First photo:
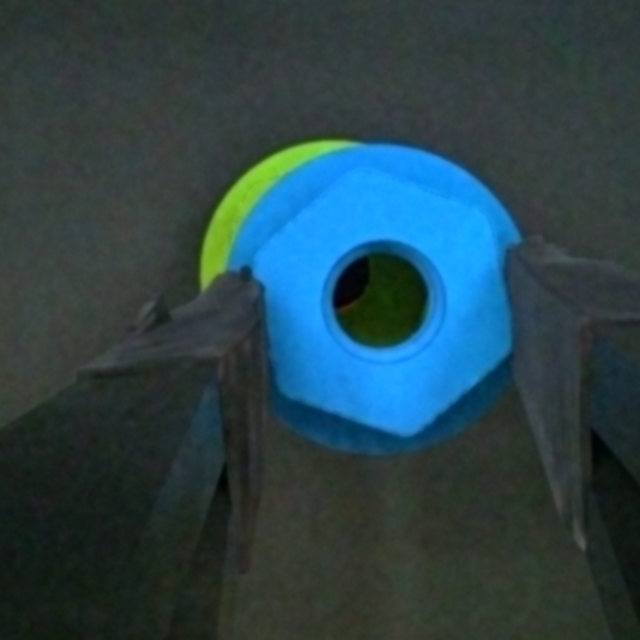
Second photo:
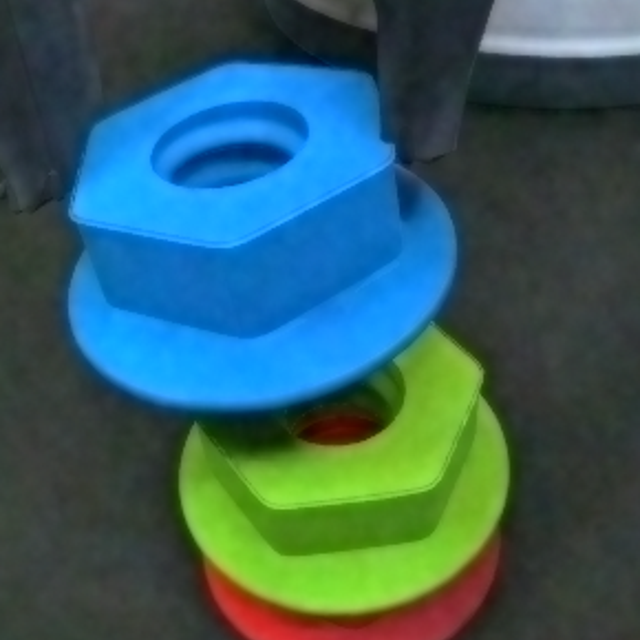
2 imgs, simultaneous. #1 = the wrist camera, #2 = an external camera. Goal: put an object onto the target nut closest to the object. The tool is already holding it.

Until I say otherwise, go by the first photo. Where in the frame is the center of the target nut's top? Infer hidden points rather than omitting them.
[326, 270]
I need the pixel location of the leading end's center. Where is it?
[377, 299]
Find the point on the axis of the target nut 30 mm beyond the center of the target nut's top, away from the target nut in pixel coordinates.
[307, 259]
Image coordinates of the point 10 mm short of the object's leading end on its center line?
[382, 301]
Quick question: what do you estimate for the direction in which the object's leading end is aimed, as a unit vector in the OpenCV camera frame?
[0.01, -0.02, 1.00]
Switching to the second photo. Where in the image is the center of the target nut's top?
[336, 388]
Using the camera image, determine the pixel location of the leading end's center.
[260, 267]
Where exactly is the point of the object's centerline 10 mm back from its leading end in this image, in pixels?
[236, 172]
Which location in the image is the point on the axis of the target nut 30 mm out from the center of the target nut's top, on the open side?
[310, 109]
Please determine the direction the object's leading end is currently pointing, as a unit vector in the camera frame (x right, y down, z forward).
[0.18, 0.74, 0.64]
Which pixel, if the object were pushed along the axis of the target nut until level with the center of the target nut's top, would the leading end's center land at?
[274, 356]
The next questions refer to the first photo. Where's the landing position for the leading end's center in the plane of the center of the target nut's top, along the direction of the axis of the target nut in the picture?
[380, 300]
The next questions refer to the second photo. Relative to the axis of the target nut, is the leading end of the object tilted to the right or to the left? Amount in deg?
4 deg right
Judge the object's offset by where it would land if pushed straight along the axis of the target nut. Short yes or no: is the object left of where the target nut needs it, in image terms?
Yes
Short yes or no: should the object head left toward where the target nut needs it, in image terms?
No
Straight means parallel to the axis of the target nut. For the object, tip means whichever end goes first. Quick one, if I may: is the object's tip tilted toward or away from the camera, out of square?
Toward
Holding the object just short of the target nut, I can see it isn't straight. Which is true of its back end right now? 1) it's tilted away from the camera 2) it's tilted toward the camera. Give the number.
1
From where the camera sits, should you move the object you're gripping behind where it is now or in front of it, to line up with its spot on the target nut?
In front
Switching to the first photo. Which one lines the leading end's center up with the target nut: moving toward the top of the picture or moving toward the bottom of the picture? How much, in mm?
3.6 mm up
